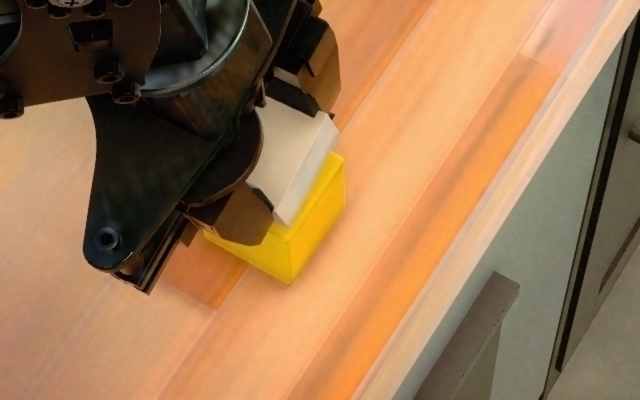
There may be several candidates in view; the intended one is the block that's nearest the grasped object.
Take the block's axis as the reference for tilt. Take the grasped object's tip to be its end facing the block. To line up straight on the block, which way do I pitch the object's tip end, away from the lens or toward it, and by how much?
Toward the lens, 7°
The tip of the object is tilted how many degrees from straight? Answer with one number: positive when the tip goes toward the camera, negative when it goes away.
-7°
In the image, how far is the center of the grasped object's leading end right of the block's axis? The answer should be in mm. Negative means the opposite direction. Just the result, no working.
0
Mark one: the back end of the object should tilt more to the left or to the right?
right
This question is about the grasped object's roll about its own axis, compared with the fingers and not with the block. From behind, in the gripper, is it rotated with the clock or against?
against
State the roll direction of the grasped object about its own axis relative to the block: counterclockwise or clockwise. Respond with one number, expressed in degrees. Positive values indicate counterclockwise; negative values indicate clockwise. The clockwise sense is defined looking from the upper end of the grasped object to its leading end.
3
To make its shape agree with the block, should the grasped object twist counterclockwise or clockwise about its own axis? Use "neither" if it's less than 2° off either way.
Clockwise
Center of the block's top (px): (269, 173)
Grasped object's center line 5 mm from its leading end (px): (262, 153)
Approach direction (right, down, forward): [0.03, 0.45, 0.89]
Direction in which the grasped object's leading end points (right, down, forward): [0.23, 0.30, 0.93]
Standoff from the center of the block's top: 9 mm
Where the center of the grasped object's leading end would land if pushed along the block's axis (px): (269, 175)
